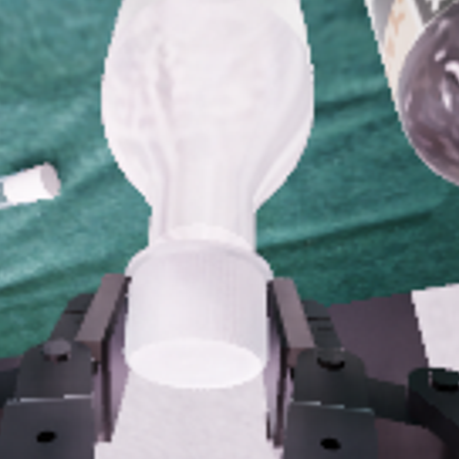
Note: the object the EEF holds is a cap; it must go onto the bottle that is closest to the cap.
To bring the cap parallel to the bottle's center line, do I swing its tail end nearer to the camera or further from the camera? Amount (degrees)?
Nearer, 10 degrees

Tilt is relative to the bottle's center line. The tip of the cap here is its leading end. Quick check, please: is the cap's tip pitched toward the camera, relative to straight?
Yes

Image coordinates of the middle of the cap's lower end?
(199, 277)

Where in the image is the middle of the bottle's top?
(200, 262)

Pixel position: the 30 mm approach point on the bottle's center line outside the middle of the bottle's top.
(196, 369)

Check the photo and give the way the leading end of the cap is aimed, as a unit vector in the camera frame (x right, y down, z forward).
[0.02, -0.82, 0.57]

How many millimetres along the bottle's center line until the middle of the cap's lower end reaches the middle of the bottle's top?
5.3 mm

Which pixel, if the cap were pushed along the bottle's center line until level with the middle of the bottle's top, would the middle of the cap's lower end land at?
(200, 260)

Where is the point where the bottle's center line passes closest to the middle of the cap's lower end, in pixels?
(200, 278)
